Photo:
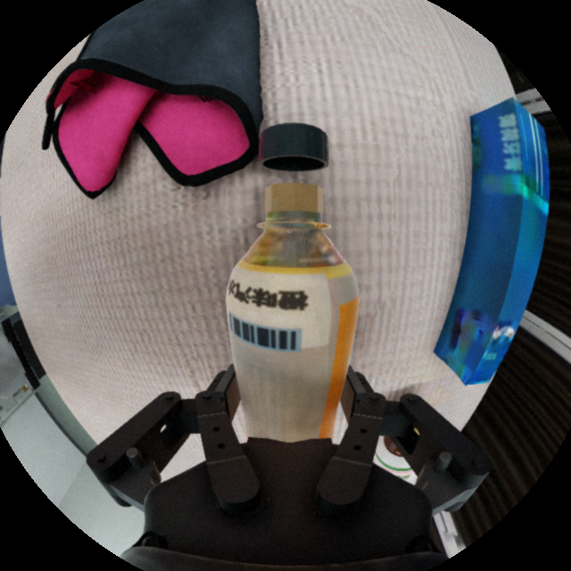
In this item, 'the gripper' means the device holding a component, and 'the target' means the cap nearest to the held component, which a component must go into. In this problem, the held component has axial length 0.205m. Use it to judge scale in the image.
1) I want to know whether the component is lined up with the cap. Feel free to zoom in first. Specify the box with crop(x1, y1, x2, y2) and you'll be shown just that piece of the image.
crop(210, 120, 450, 360)
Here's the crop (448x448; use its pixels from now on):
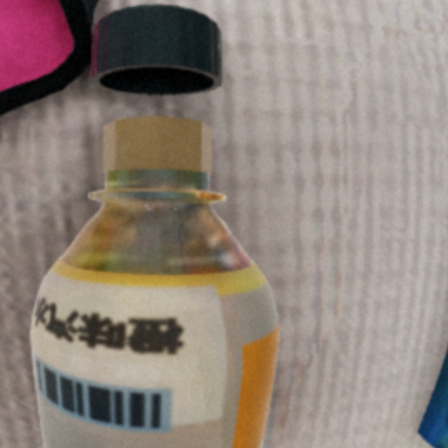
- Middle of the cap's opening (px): (156, 82)
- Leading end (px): (157, 126)
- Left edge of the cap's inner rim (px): (99, 82)
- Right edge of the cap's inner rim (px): (214, 84)
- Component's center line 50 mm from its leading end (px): (155, 326)
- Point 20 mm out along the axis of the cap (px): (155, 161)
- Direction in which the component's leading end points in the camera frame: [0.01, -0.96, -0.26]
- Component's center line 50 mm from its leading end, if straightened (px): (154, 324)
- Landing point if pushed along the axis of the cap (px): (158, 82)
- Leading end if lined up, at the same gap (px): (156, 126)
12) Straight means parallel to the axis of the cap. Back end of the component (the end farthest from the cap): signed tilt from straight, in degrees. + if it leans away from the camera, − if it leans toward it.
-2°
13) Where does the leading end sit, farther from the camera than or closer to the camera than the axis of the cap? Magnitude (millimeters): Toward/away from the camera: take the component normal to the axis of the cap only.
Closer, 0.1 mm
